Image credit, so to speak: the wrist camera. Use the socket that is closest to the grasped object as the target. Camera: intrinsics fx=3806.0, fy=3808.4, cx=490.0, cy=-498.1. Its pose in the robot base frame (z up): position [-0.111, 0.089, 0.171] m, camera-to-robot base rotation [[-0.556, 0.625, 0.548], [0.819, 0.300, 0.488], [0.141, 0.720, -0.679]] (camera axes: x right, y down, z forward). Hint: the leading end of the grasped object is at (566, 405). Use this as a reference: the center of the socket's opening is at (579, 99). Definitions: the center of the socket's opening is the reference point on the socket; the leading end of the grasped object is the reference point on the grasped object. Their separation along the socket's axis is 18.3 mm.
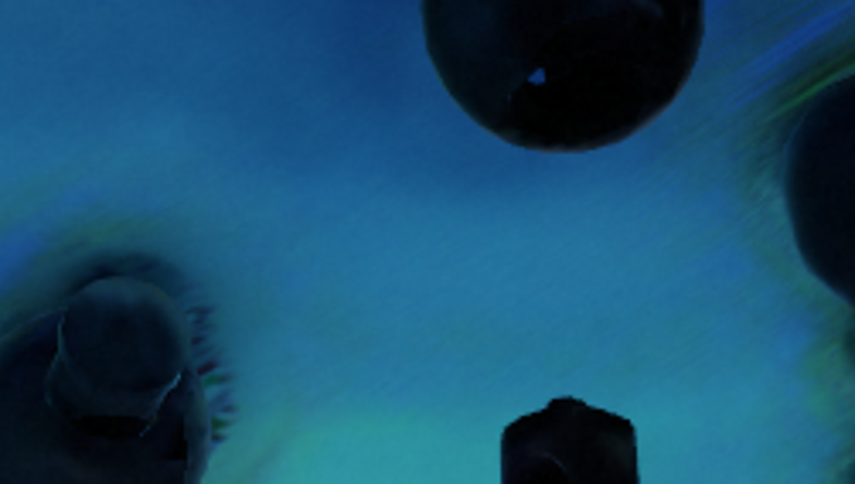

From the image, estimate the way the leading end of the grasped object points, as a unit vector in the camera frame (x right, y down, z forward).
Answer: [-0.04, -0.76, 0.64]
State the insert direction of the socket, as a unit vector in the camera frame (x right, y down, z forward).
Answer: [-0.14, -0.72, 0.68]
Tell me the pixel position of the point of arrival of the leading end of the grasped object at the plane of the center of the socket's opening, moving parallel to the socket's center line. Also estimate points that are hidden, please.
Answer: (521, 151)
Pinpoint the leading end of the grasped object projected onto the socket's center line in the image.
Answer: (627, 354)
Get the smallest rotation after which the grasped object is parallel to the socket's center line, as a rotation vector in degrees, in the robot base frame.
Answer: [-3, -6, 0]
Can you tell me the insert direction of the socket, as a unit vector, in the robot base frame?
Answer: [0.00, 0.00, -1.00]
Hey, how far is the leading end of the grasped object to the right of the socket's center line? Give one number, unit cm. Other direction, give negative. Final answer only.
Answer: -0.4
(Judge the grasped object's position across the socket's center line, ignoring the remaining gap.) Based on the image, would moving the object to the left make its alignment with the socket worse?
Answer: Yes
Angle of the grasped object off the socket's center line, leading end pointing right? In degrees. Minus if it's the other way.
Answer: 6.4
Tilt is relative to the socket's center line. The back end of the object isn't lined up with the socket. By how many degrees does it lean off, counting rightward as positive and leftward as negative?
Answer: -6.4°
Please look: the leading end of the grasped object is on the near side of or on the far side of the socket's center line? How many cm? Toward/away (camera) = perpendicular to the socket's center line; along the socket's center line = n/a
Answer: 0.5 cm to the far side
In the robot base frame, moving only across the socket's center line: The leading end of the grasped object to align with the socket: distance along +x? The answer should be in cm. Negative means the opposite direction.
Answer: -0.6
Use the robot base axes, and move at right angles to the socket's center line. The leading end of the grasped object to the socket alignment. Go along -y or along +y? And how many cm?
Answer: 0.0 cm
